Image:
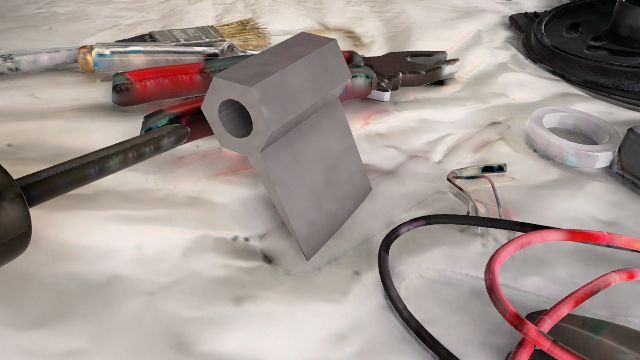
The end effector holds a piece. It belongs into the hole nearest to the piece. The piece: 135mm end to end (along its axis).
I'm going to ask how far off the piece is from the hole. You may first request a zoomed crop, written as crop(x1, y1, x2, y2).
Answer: crop(60, 50, 270, 260)
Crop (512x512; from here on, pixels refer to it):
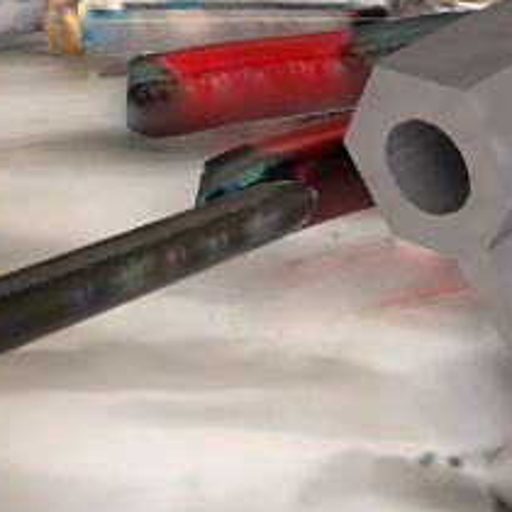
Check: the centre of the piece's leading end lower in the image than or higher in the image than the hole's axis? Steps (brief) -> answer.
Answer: Leading end at (312,195), hole at (427,168)
Gap along the axis ≈ 15.9 mm
Pushed straight in, it lands at (410,138)
Its miss has a component of 33.9 px toward the top of the picture
Scale that way ≈ 8.85 px/mm
Offset = 33.9 / 8.85 = 3.8 mm
So: Higher
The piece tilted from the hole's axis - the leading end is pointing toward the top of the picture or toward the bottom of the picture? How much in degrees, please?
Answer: Down, 6 deg
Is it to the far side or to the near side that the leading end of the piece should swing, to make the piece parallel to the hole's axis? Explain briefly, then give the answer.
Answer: If it were straight, the piece would be seen about 53° from end-on
It's seen about 45° from end-on
Its rear end leans 53 - 45 = 8° to the near side, so its leading end points to the far side
So: Near side
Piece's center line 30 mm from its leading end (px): (78,285)
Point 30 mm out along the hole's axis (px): (232,287)
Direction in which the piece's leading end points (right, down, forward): [0.47, -0.34, 0.82]
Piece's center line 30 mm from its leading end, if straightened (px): (76,333)
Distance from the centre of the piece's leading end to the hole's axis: 3.8 mm
